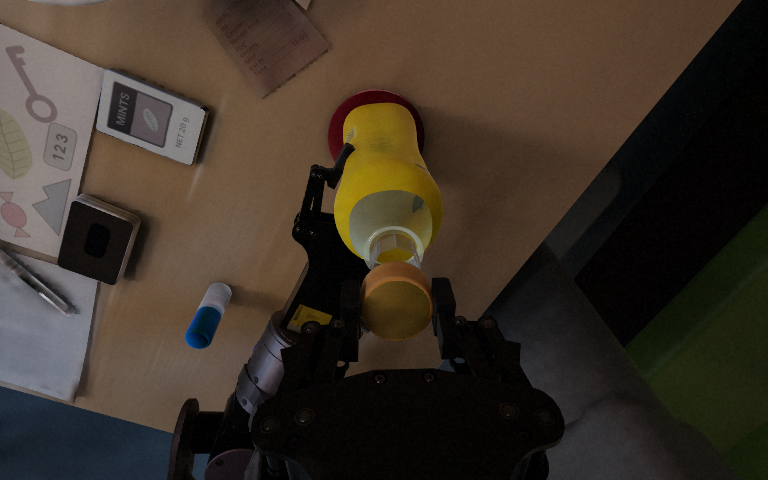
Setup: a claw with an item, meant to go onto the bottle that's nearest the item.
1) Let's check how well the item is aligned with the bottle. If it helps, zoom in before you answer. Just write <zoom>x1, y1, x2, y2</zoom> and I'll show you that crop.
<zoom>320, 180, 480, 340</zoom>
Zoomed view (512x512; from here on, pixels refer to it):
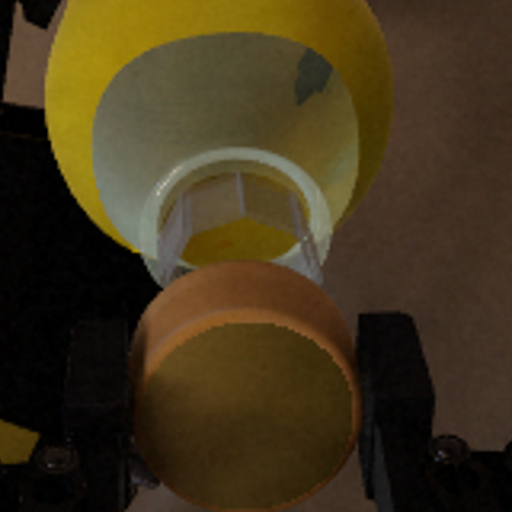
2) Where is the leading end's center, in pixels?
(241, 361)
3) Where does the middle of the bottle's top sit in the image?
(241, 280)
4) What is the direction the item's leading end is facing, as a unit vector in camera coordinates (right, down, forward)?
[-0.02, -0.34, 0.94]
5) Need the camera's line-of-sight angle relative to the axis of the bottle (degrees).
34 degrees
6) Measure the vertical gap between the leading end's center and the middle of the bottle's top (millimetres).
26 mm
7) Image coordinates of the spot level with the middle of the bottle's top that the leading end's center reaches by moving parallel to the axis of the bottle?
(229, 259)
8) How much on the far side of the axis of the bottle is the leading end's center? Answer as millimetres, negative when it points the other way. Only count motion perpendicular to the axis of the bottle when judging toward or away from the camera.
-4
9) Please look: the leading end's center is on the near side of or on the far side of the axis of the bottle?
Near side
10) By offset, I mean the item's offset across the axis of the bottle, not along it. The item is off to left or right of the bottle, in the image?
Left
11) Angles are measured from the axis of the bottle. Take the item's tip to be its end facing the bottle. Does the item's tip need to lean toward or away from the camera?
It needs to lean toward the camera.
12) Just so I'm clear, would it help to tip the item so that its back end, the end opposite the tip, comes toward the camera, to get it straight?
No
